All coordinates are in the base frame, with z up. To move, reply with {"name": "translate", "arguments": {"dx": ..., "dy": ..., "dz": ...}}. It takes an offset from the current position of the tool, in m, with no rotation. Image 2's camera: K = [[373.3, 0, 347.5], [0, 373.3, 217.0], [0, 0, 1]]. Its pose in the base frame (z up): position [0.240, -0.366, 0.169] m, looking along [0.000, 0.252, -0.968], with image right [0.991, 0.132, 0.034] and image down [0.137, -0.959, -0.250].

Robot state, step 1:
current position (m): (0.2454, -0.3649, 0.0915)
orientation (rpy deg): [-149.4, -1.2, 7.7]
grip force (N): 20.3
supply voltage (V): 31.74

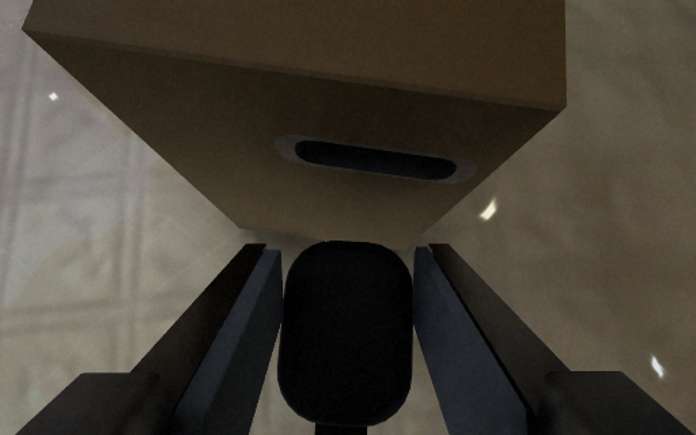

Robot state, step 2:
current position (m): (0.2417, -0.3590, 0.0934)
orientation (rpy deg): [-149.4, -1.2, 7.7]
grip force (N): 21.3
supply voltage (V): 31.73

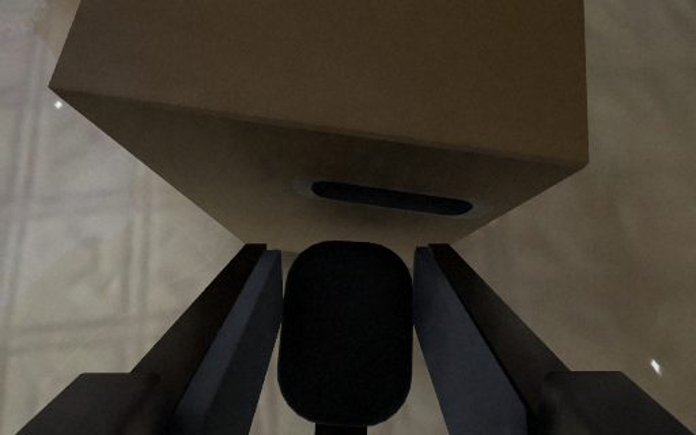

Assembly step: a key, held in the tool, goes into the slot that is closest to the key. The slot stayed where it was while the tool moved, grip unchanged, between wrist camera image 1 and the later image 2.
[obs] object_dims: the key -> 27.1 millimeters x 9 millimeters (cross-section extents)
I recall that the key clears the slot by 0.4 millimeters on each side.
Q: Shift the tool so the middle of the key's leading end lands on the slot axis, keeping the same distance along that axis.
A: {"name": "translate", "arguments": {"dx": 0.0053, "dy": 0.0000, "dz": 0.0182}}
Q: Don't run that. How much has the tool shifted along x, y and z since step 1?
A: (-0.0037, 0.0059, 0.0019)
